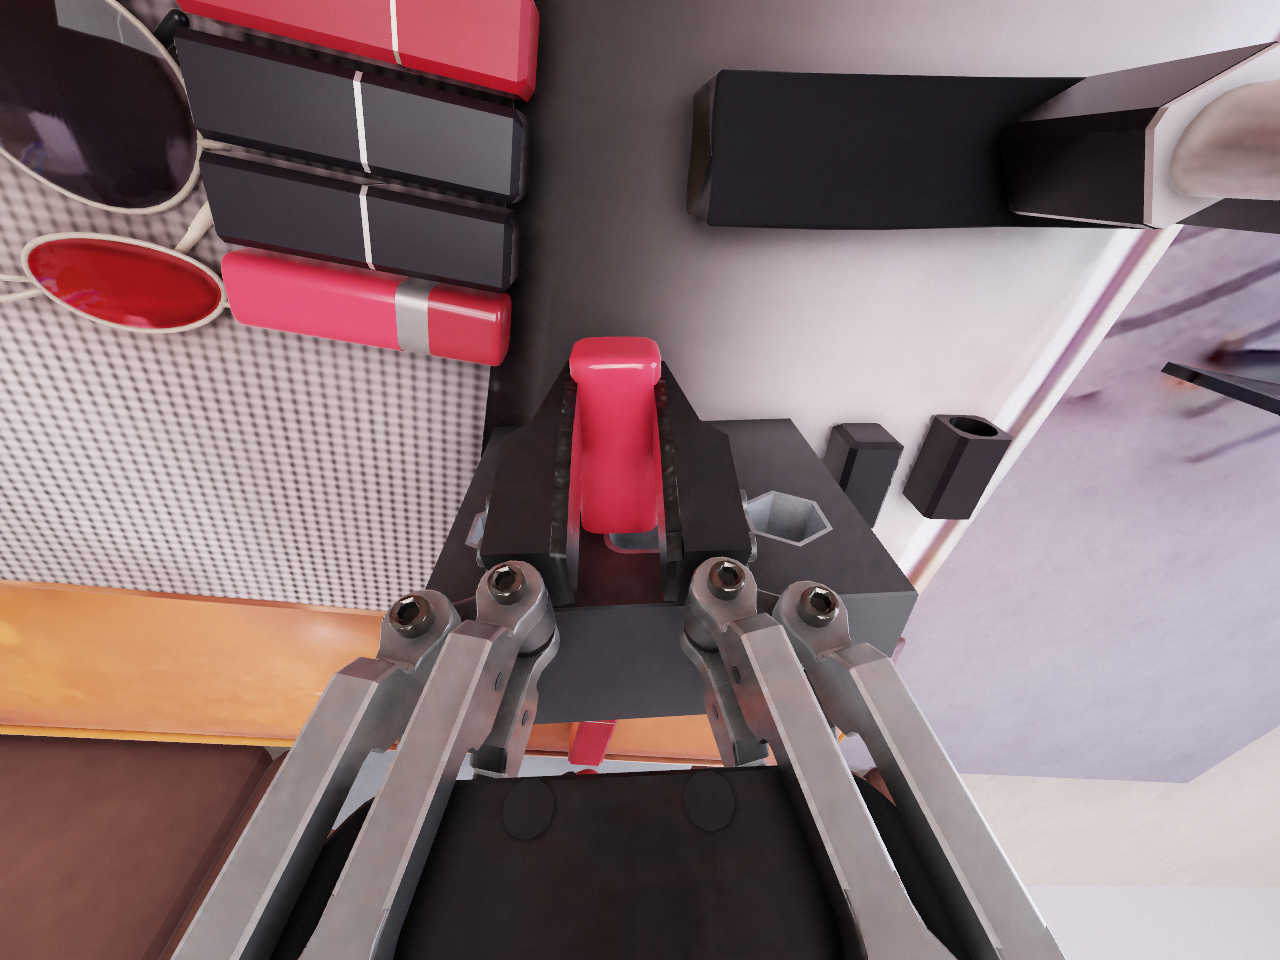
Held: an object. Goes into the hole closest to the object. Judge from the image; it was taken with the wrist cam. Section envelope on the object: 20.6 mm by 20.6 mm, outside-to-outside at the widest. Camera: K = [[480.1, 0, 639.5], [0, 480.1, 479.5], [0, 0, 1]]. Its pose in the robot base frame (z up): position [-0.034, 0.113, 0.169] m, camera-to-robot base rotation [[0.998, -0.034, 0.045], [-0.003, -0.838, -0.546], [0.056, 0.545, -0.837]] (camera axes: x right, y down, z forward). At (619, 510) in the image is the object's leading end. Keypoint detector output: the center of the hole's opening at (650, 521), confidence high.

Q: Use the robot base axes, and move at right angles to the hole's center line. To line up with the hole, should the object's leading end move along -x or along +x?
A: +x
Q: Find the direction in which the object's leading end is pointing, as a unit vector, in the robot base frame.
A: [-0.01, -1.00, 0.04]
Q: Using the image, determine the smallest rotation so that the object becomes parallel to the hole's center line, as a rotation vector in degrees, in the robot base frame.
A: [2, 0, 0]
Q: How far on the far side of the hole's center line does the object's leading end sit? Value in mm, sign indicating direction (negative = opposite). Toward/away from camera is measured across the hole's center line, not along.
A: 1.5
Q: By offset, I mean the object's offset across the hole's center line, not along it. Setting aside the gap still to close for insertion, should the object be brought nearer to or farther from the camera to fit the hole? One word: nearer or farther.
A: nearer
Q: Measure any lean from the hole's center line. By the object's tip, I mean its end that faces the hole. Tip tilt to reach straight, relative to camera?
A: 2° away from the camera.
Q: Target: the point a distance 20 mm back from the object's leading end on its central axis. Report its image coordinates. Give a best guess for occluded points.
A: (618, 446)
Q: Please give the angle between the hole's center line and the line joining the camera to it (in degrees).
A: 52°
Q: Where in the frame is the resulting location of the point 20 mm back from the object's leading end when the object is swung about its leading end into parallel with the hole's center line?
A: (617, 448)
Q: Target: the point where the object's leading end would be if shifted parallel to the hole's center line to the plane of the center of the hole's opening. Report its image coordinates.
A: (619, 518)
